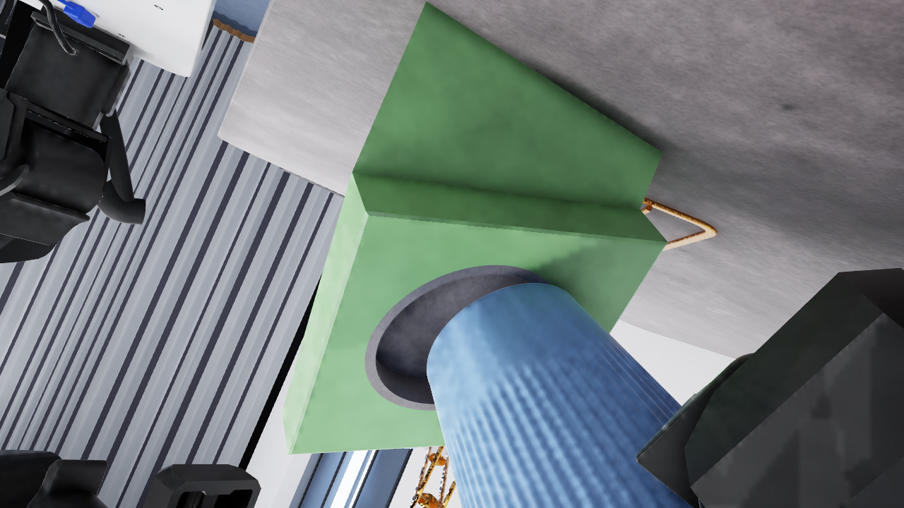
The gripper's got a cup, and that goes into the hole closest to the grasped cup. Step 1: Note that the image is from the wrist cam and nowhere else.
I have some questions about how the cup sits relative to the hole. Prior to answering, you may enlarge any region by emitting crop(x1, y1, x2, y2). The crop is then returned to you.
crop(310, 98, 720, 508)
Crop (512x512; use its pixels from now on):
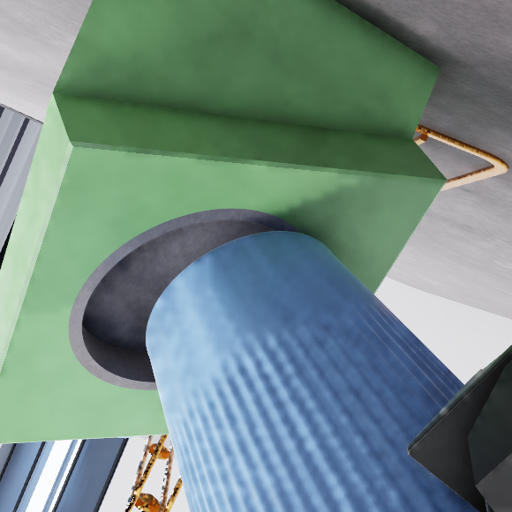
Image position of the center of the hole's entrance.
(195, 306)
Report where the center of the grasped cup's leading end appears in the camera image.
(241, 306)
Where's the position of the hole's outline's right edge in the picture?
(299, 258)
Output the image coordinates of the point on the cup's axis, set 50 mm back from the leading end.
(328, 457)
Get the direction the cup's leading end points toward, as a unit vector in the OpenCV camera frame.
[-0.35, -0.61, 0.71]
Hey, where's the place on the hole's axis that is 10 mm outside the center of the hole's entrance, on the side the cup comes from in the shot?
(207, 334)
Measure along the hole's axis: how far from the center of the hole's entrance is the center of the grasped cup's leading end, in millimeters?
2.6 mm
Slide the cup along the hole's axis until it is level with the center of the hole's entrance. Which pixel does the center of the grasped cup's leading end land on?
(238, 300)
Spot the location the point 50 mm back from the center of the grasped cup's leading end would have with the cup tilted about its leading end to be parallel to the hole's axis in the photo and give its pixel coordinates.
(317, 461)
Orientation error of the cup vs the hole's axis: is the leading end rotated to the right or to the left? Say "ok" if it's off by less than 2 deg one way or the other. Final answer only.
left
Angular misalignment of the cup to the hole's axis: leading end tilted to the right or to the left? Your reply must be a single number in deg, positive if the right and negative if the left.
-3
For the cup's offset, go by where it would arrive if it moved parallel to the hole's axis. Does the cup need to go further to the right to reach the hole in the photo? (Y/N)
N
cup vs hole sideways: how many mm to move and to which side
11.6 mm, left
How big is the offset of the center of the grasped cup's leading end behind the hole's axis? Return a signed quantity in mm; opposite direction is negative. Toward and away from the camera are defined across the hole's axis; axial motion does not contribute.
+5.3
